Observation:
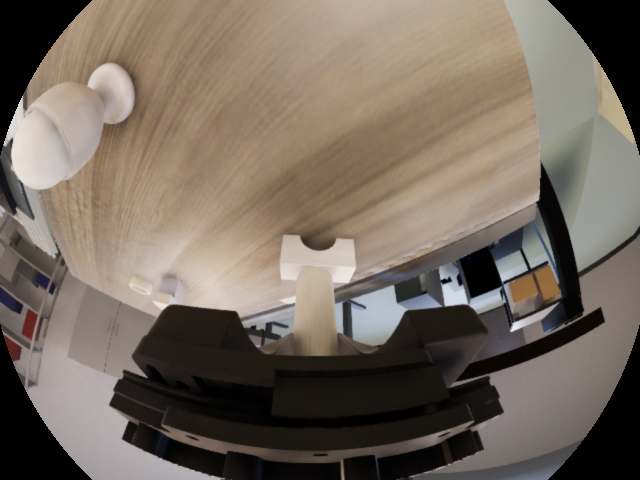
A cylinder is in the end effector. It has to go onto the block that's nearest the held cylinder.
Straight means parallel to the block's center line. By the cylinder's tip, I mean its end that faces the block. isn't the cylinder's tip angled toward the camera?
no
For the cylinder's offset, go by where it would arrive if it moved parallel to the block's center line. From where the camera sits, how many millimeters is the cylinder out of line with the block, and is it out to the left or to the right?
1.6 mm, to the left
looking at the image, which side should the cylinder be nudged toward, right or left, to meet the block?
right
